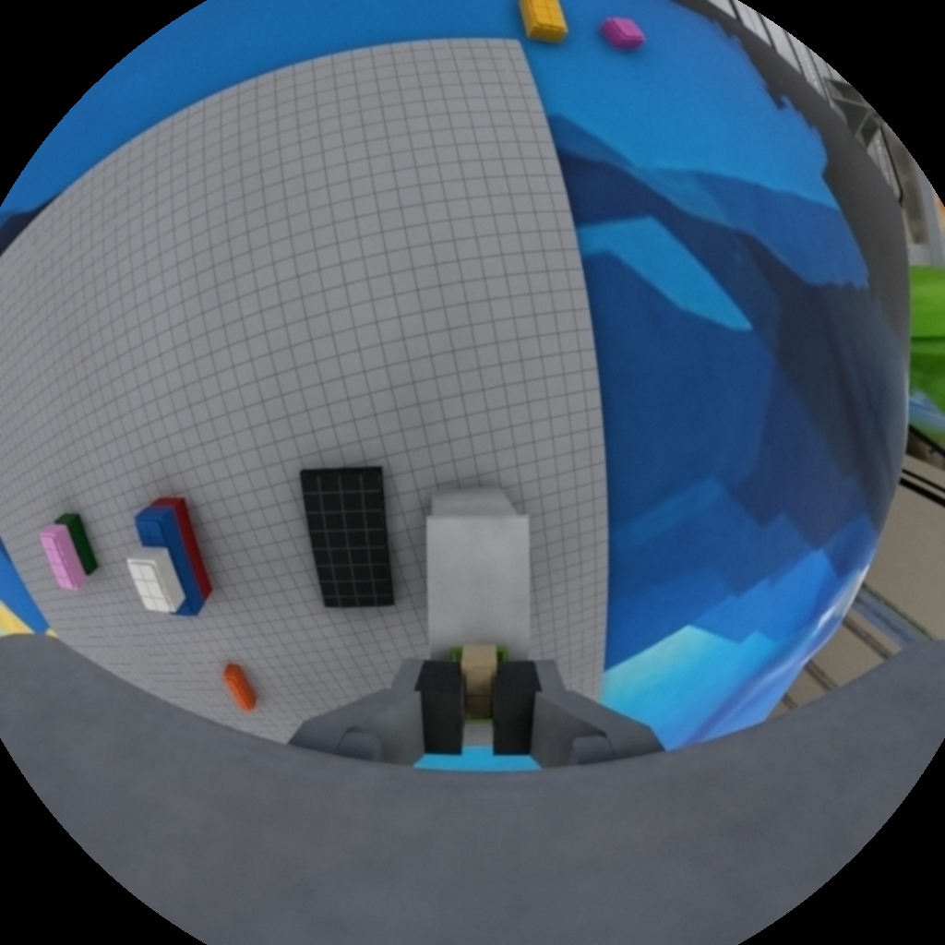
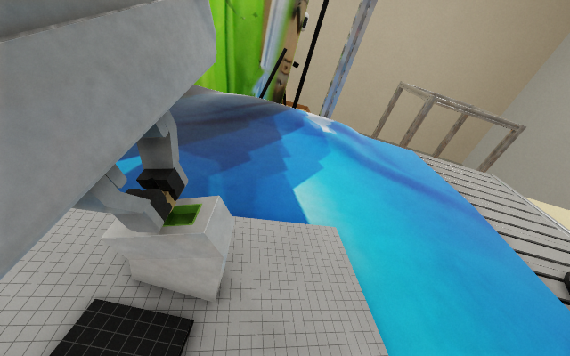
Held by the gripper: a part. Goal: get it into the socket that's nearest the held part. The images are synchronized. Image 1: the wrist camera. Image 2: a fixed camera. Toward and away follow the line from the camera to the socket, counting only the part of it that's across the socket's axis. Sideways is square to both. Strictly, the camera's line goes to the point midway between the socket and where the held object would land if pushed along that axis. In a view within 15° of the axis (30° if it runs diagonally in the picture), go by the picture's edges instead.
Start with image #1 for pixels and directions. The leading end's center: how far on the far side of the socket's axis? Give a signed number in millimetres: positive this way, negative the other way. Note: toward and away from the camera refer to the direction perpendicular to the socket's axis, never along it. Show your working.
Image #1: leading end at (479, 672), socket at (479, 687)
Image #2: leading end at (161, 207), socket at (179, 214)
Let g be the gap along the axis, d the offset away from image #1's camera, and s the offset to the right in image #1
s ≈ 0.0 mm
In image #1 it looks -3.8 mm out along the axis: 0.43 g + 0.9 d = -3.8
In image #2 it looks 9.5 mm out along the axis: 0.8 g - 0.47 d + 0.38 s = 9.5
Solving: g = 7.3 mm, d = -7.7 mm
Final answer: -7.7
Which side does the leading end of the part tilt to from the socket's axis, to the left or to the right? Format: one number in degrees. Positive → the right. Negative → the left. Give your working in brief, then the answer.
Leading end at (479, 672)
10 mm back along its center line: (478, 692)
If it were straight, that would be at (479, 689)
The difference has a component of 0.7 px to the left
At about 4.48 px/mm, that's 0.7 / 4.48 = 0.2 mm
Its rear end leans asin(0.2 / 10) = 1° that way, so its leading end points to the right
Final answer: 1
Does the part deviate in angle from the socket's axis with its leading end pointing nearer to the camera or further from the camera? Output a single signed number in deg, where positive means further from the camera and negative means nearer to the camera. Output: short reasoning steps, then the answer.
If it were straight, the part would be seen about 23° from end-on
It's seen about 28° from end-on
Its rear end leans 28 - 23 = 5° further from the camera, so its leading end points nearer to the camera
Final answer: -5
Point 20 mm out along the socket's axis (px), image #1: (479, 723)
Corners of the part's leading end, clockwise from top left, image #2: (152, 202), (176, 202), (170, 213), (145, 213)
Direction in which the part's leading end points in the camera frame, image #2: [0.14, 0.72, 0.68]
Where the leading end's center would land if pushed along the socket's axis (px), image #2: (168, 215)
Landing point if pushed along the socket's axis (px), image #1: (479, 662)
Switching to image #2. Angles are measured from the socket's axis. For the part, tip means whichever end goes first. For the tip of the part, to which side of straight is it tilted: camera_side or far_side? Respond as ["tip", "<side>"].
["tip", "far_side"]
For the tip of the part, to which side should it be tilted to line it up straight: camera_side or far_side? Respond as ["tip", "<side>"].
["tip", "camera_side"]
